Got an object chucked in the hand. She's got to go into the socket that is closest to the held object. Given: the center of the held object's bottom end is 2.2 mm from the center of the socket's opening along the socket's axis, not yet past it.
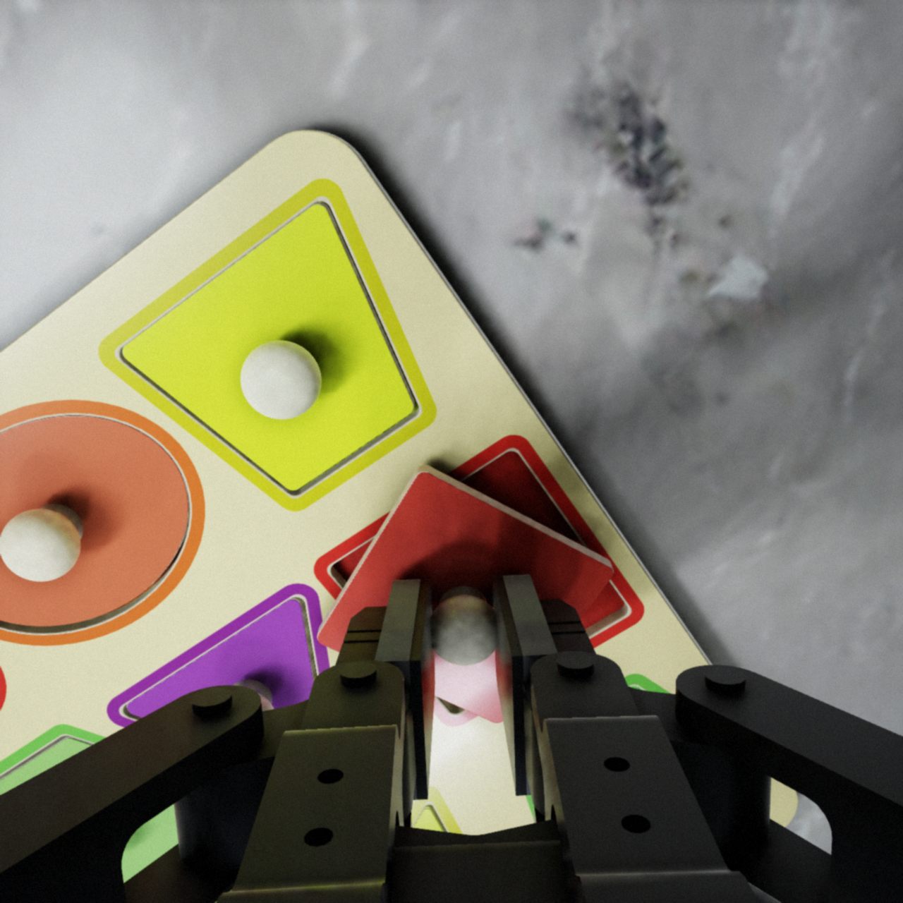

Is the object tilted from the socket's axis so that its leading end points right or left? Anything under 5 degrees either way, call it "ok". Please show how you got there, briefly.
Leading end at (462, 597)
10 mm back along its center line: (464, 627)
If it were straight, that would be at (465, 625)
The difference has a component of 1.2 px left
At about 5.47 px/mm, that's 1.2 / 5.47 = 0.2 mm
Its tail end leans asin(0.2 / 10) = 1° that way, so its leading end points right
Answer: ok

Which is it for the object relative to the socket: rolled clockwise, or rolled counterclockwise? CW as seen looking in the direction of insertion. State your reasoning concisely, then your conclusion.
Across its leading end, its midline runs from (366, 550) to (554, 641)
Matched to the socket, that would run from (398, 517) to (521, 669)
So it's rolled about 25° counterclockwise
Answer: Counterclockwise

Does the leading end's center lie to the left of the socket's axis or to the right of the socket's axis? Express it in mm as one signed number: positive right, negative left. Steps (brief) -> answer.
Leading end at (462, 597), socket at (481, 591)
Gap along the axis ≈ 2.2 mm
Pushed straight in, it lands at (462, 591)
Its miss has a component of 19.6 px left
Scale that way ≈ 5.09 px/mm
Offset = 19.6 / 5.09 = 3.9 mm
Answer: -3.9

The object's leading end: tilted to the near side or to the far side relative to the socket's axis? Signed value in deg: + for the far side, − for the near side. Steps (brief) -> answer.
Leading end at (462, 597)
10 mm back along its center line: (464, 627)
If it were straight, that would be at (465, 625)
The difference has a component of 1.5 px to the far side
At about 4.69 px/mm, that's 1.5 / 4.69 = 0.3 mm
Its tail end leans asin(0.3 / 10) = 2° that way, so its leading end points to the near side
Answer: -2

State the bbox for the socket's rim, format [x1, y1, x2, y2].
[325, 446, 632, 717]

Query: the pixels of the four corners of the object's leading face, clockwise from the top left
(421, 461), (614, 561), (498, 715), (315, 631)

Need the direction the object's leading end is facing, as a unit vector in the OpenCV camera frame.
[-0.02, -0.39, 0.92]

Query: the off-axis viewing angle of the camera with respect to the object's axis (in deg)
33 degrees

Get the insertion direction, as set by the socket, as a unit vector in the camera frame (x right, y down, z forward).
[-0.03, -0.36, 0.93]
